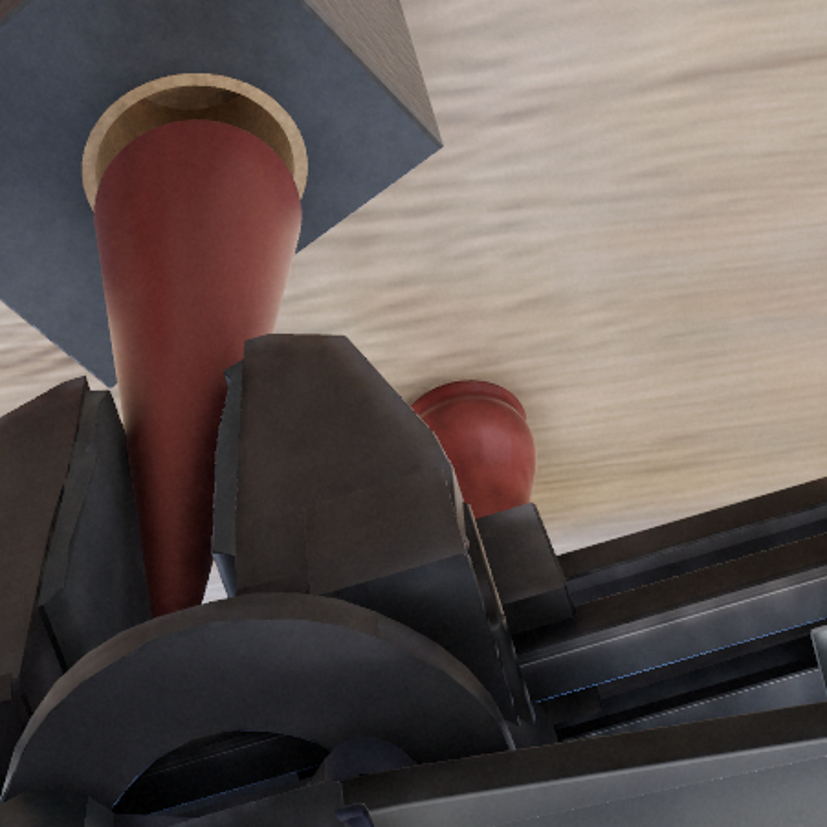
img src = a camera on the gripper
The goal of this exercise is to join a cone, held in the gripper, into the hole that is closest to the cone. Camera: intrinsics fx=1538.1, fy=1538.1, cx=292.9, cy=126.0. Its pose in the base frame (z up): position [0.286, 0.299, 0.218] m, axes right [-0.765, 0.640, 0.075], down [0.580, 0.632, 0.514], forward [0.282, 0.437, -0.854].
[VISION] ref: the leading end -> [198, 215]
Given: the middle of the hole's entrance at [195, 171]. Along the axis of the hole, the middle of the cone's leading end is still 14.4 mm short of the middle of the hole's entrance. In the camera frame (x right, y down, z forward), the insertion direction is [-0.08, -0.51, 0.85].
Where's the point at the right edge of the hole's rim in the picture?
[294, 167]

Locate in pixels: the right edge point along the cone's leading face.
[301, 212]

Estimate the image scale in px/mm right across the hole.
7.8

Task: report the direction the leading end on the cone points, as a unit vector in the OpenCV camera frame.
[-0.03, -0.35, 0.94]

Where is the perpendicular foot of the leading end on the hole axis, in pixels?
[197, 236]

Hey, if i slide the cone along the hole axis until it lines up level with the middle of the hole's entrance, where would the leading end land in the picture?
[195, 151]

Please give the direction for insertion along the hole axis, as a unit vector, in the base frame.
[0.00, 0.00, -1.00]

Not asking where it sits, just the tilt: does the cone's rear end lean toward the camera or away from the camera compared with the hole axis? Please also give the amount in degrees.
Toward, 11 deg

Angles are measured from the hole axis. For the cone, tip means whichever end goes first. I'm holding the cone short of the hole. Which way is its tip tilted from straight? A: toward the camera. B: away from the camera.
B

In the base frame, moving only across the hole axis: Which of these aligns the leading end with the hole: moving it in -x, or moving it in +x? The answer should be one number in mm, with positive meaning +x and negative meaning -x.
2

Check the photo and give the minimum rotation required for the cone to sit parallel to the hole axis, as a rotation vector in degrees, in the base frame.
[-10, 5, 0]

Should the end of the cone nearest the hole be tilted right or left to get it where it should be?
left

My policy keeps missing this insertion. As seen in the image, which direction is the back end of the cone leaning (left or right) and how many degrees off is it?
Left, 2 degrees

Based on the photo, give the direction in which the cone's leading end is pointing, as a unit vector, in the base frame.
[0.09, 0.17, -0.98]
